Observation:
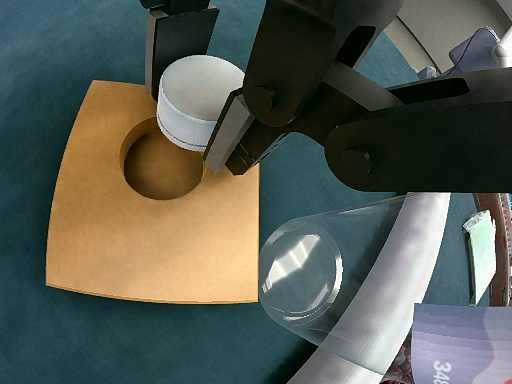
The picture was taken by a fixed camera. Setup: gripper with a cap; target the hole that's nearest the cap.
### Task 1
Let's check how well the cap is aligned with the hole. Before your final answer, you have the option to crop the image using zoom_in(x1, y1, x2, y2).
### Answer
zoom_in(60, 10, 320, 270)
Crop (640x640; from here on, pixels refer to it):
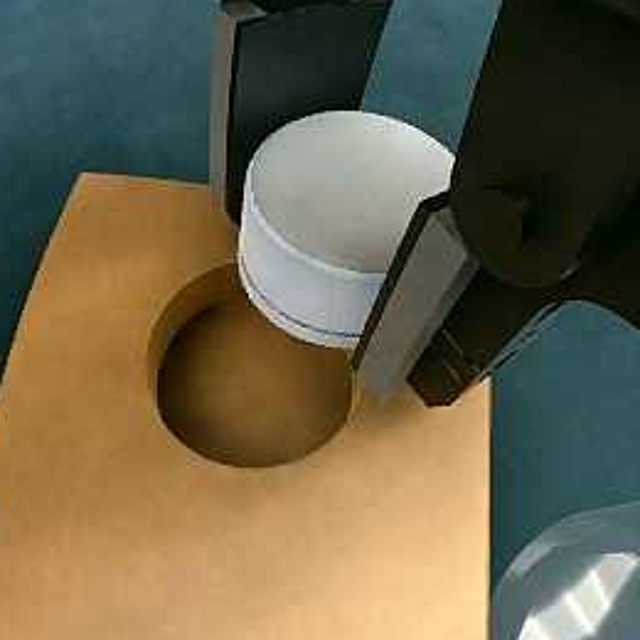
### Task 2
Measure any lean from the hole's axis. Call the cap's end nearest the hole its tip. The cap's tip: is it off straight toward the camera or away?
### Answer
Toward, by 4°.
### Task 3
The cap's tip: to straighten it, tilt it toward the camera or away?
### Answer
Away, by 4°.
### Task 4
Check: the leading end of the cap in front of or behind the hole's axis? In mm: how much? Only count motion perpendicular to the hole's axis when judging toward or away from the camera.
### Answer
Behind, 16.2 mm
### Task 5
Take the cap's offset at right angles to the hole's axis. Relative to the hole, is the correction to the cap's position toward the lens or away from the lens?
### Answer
Toward the lens
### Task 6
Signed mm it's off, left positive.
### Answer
-9.9 mm
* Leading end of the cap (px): (342, 258)
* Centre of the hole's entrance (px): (256, 356)
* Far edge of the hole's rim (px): (278, 262)
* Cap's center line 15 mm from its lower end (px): (363, 192)
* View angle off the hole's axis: 24°
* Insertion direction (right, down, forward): [-0.39, 0.25, 0.89]
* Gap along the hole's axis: 5.8 mm
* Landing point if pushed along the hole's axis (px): (335, 278)
